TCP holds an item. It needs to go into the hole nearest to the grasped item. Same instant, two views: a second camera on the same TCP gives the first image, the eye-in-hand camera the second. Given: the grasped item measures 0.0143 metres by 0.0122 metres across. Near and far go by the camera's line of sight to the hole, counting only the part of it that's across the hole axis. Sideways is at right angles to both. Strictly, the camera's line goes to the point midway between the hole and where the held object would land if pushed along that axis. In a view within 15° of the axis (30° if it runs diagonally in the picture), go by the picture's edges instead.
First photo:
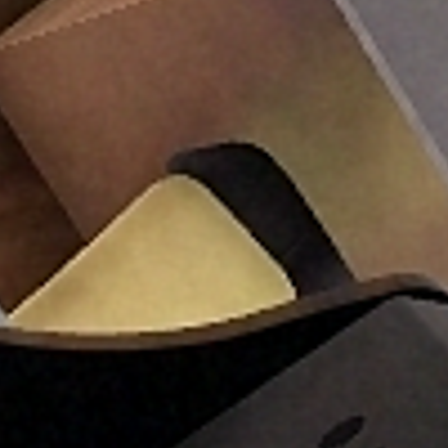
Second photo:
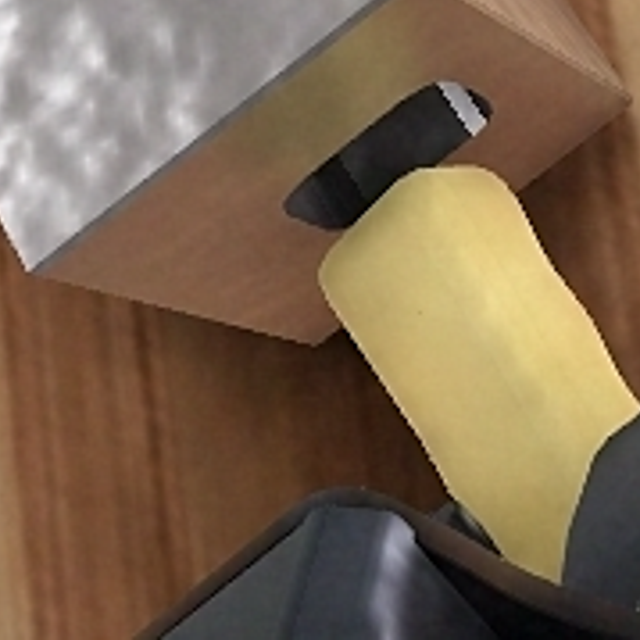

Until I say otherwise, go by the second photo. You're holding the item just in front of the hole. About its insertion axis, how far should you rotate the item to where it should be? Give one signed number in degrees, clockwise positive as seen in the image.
+20°
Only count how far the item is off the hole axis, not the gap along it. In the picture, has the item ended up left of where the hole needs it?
Yes
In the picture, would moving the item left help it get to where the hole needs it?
No
